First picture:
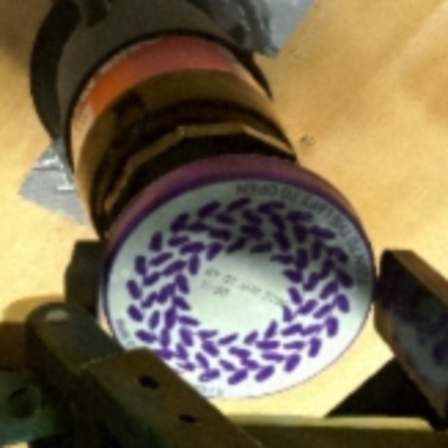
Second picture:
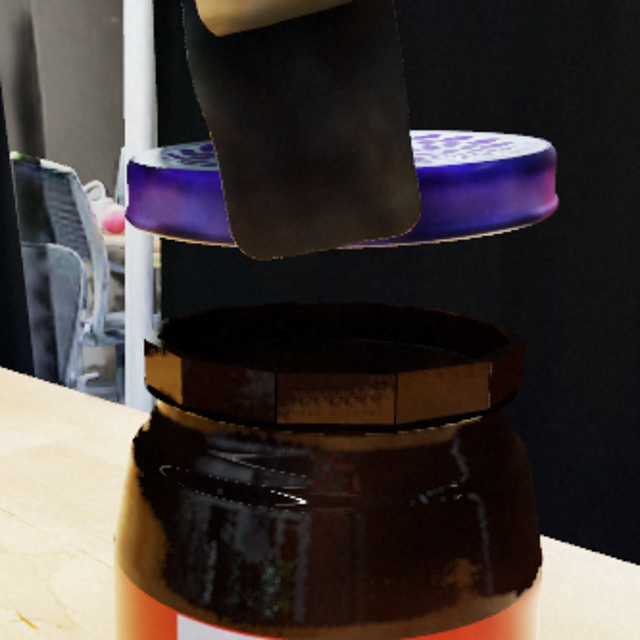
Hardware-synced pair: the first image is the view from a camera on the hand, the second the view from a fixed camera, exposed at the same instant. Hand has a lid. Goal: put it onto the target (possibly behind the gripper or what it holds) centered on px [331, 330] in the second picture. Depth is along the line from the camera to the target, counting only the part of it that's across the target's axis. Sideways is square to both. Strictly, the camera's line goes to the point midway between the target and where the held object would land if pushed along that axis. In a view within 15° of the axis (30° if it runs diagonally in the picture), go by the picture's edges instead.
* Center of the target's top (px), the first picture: (213, 231)
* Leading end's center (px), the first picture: (232, 275)
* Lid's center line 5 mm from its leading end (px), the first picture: (236, 287)
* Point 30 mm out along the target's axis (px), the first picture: (242, 299)
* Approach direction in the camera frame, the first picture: [-0.09, -0.44, 0.89]
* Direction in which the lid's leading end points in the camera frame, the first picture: [0.01, -0.41, 0.91]
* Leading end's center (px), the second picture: (337, 206)
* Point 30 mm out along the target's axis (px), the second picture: (335, 142)
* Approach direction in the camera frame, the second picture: [0.00, 0.98, 0.21]
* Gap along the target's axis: 20.0 mm
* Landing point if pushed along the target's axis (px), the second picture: (335, 329)
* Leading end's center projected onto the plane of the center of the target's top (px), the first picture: (214, 233)
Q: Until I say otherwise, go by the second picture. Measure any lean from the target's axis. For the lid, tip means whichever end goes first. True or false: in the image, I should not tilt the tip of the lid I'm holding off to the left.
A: False
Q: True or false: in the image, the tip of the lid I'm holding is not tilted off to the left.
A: True
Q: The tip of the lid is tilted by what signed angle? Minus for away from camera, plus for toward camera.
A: -6°
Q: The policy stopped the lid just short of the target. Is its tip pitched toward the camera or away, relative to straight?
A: Its tip is pitched away from the camera.
